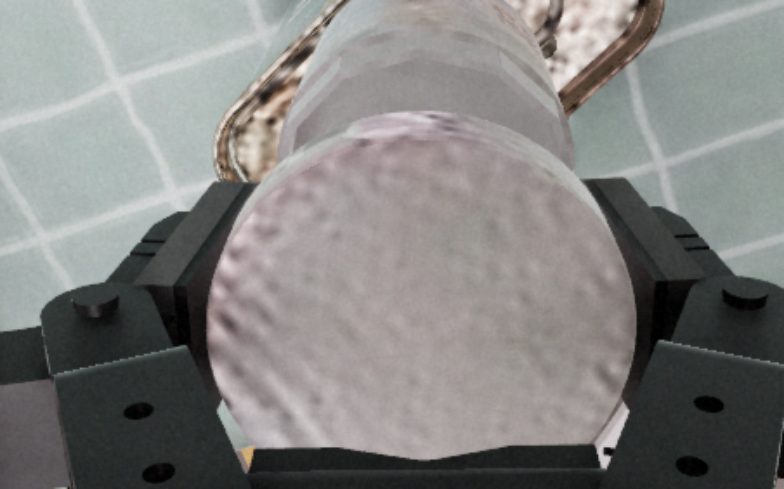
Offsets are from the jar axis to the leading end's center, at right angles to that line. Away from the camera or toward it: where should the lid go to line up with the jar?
Toward it

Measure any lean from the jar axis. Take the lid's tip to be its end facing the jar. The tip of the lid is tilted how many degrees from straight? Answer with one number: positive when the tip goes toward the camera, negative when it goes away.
-6°

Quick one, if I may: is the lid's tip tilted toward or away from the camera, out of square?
Away

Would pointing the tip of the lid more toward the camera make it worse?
No
